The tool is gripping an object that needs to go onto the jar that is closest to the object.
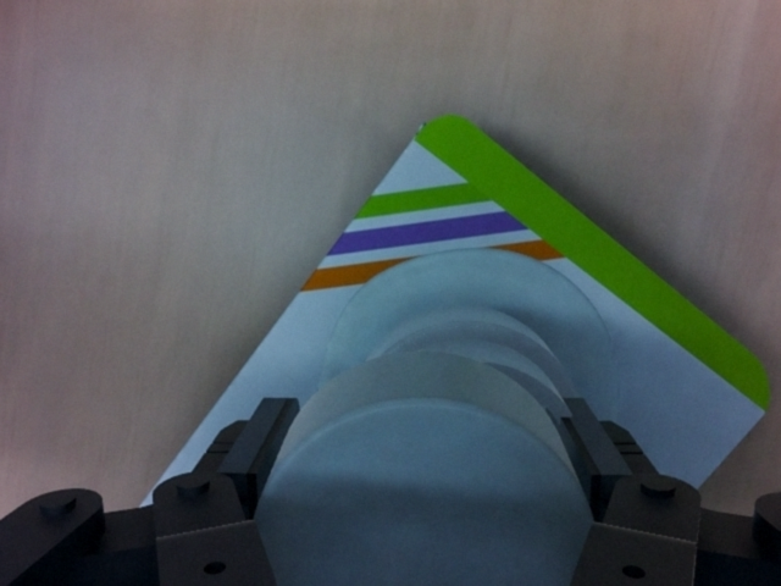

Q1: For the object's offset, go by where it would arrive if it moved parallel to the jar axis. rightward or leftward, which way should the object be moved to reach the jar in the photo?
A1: rightward

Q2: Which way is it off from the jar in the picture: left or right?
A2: Left

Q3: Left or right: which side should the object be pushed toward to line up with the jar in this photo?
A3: right

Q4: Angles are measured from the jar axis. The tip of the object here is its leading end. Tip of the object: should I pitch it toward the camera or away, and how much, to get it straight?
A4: Away, 4°

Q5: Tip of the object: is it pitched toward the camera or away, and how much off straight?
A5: Toward, 4°
